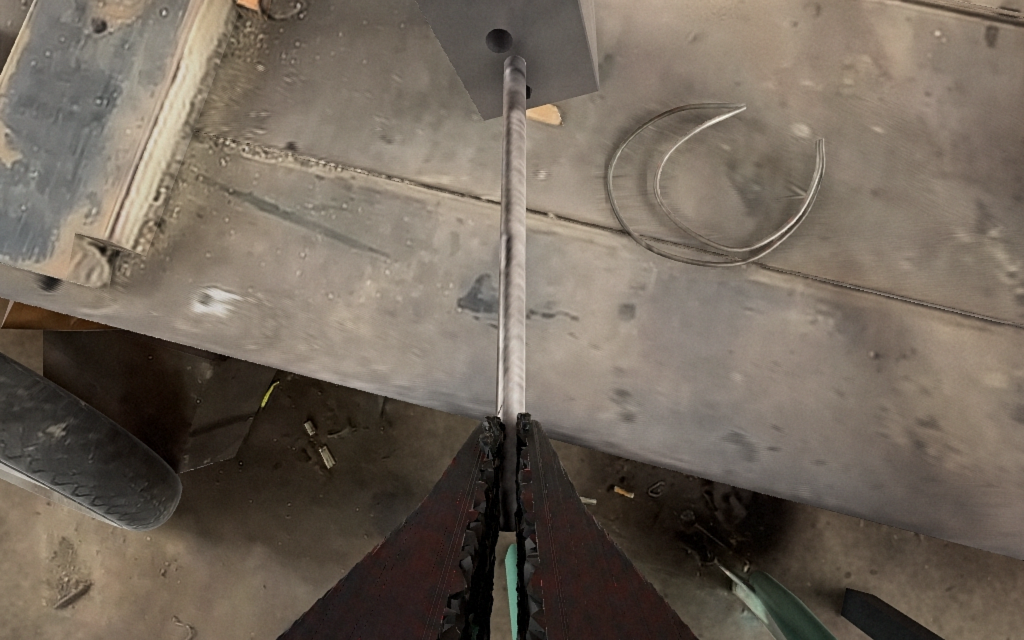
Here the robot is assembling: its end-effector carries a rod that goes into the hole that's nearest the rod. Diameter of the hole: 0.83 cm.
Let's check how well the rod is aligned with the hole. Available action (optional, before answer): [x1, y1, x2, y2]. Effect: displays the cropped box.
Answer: [390, 0, 560, 170]
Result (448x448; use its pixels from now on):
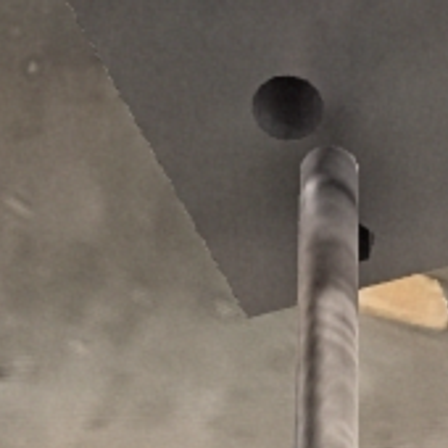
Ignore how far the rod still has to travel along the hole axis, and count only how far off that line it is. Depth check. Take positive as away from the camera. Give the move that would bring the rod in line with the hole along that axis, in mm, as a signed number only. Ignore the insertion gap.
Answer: -4.6
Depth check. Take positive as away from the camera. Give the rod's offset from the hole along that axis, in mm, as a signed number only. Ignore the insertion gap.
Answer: +4.6
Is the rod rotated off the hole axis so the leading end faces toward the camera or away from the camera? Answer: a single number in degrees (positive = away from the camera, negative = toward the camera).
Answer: 1
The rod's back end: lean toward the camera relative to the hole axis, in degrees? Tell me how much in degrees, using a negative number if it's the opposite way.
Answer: 1
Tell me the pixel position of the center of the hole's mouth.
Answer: (287, 108)
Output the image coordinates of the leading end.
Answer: (329, 171)
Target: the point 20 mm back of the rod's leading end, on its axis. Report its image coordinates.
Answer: (327, 306)
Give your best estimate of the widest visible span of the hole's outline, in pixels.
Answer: 73
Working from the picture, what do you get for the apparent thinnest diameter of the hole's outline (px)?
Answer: 64
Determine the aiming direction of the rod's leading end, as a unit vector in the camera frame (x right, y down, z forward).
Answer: [0.01, -0.94, 0.34]
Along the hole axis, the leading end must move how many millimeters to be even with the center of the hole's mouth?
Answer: 3.9 mm
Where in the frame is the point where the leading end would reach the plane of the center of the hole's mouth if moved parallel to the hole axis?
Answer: (329, 145)
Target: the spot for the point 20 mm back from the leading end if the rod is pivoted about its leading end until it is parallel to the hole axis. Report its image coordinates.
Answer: (327, 309)
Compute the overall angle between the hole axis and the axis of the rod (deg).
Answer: 1
